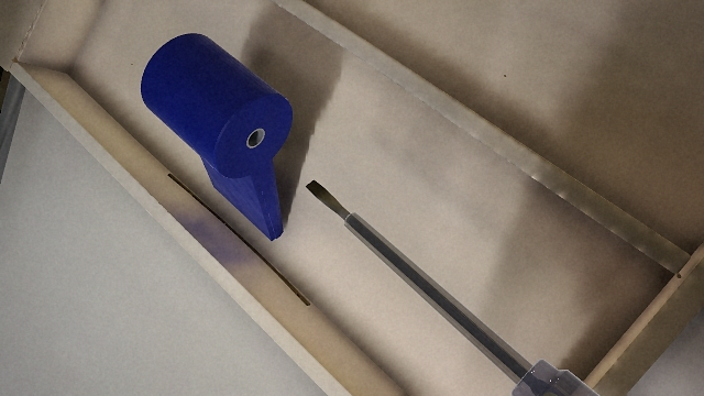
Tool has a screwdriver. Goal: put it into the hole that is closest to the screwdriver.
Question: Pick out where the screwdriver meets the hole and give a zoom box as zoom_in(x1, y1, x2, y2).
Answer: zoom_in(170, 40, 440, 310)
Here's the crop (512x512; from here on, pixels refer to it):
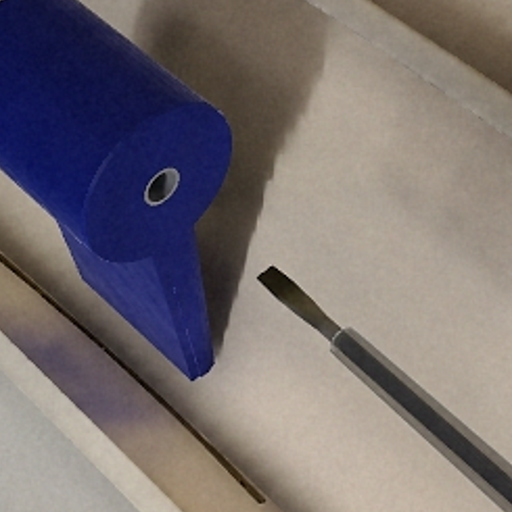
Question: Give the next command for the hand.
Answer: Move the screwdriver 7.0 mm away from the camera. Then push it straight in.
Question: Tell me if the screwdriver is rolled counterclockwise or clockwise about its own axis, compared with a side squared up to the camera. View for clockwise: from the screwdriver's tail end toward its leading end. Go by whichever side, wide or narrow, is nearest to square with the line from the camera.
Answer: Clockwise
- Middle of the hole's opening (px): (162, 186)
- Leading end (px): (264, 271)
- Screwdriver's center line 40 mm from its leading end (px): (492, 473)
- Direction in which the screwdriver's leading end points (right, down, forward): [-0.69, -0.60, 0.42]
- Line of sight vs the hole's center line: 56°
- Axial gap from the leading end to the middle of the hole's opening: 25.2 mm
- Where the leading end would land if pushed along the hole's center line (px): (141, 167)
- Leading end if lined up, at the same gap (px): (281, 287)
